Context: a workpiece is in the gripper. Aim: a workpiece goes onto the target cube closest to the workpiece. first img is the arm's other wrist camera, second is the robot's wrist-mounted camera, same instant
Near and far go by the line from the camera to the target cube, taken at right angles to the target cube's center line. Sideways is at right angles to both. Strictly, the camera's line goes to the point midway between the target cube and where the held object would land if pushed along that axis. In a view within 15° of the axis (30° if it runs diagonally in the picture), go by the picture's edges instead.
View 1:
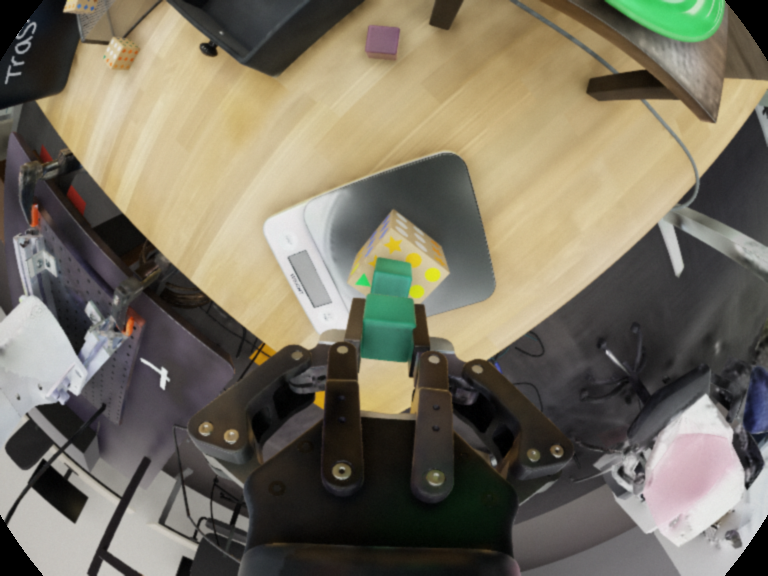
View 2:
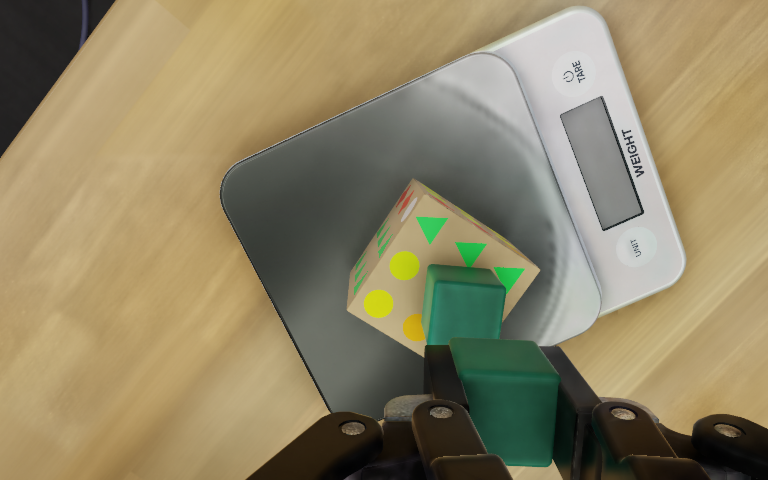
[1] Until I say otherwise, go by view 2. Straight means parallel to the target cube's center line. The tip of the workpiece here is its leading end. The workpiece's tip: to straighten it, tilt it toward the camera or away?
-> Toward, by 1.9°.
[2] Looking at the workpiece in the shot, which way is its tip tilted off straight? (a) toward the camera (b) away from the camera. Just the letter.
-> b
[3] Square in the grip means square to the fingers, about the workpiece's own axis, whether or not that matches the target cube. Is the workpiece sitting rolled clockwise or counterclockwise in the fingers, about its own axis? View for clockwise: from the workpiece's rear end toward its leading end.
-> Clockwise
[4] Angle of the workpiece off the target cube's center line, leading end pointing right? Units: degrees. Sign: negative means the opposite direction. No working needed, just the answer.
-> +0.8
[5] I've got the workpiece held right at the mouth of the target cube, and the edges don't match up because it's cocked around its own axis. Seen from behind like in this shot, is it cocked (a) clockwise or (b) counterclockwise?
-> b
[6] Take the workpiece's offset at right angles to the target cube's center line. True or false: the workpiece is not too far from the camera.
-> False
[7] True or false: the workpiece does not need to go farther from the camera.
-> True
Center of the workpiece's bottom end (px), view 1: (387, 313)
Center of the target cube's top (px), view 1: (390, 291)
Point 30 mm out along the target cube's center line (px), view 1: (388, 316)
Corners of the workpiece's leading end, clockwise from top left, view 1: (367, 291), (414, 297), (406, 333), (363, 329)
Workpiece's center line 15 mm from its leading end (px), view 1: (387, 330)
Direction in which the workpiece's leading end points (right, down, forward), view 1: [0.03, -0.50, 0.86]
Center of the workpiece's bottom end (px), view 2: (488, 378)
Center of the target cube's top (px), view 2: (467, 319)
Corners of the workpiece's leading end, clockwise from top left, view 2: (448, 334), (536, 338), (527, 420), (442, 416)
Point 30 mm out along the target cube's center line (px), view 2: (484, 354)
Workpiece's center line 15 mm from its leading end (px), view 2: (499, 402)
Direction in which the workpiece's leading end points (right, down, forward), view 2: [0.00, -0.19, 0.98]
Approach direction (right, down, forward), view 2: [-0.03, -0.21, 0.98]
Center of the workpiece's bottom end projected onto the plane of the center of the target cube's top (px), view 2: (468, 333)
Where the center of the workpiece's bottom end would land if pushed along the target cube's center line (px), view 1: (390, 284)
